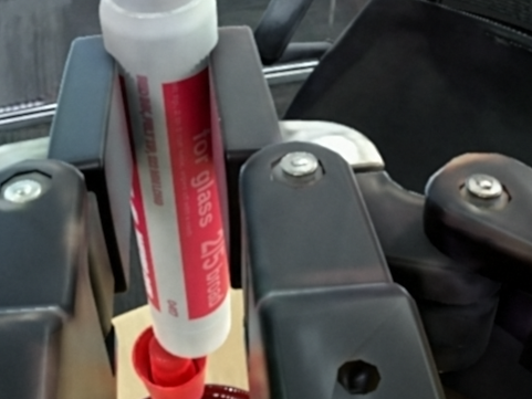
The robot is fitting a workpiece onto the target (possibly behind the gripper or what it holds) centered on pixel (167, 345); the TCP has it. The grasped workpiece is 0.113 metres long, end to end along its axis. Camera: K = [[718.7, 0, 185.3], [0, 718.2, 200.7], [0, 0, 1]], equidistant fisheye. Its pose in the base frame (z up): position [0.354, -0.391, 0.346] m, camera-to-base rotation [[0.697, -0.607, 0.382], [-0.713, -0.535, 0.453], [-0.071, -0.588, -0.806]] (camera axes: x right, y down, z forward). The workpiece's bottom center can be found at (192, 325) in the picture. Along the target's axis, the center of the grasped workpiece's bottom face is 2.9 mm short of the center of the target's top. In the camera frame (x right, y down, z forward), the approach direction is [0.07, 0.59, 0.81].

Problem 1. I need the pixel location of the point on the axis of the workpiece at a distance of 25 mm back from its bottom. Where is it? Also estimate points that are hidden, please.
(185, 264)

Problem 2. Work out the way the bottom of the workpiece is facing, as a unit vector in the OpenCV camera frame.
[0.06, 0.65, 0.76]

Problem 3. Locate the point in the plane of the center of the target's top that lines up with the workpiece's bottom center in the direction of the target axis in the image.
(192, 330)

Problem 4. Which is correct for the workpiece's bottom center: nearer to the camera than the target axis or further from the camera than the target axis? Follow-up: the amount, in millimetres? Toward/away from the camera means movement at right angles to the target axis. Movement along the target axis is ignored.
2.6 mm further

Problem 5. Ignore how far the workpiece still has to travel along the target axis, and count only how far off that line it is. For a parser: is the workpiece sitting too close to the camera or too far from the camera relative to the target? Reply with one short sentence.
It is too far from the camera.

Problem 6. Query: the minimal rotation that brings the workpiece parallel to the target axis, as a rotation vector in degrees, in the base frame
[3, -3, 0]

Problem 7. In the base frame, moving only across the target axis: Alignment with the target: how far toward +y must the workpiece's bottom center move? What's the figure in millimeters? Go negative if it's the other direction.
1.8

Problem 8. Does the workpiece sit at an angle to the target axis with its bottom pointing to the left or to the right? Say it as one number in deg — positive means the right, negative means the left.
-1

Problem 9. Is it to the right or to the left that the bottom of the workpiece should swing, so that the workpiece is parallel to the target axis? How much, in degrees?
1° right

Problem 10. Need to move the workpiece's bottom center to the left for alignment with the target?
yes

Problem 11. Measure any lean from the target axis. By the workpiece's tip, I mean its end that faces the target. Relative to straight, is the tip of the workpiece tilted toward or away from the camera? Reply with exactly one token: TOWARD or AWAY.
TOWARD

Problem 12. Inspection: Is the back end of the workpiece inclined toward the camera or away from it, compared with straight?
The back end is inclined 4° away from the camera.

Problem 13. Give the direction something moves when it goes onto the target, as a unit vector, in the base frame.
[0.00, 0.00, -1.00]

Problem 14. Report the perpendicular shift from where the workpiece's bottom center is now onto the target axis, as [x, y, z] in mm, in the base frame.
[-6.9, 1.8, 0.0]
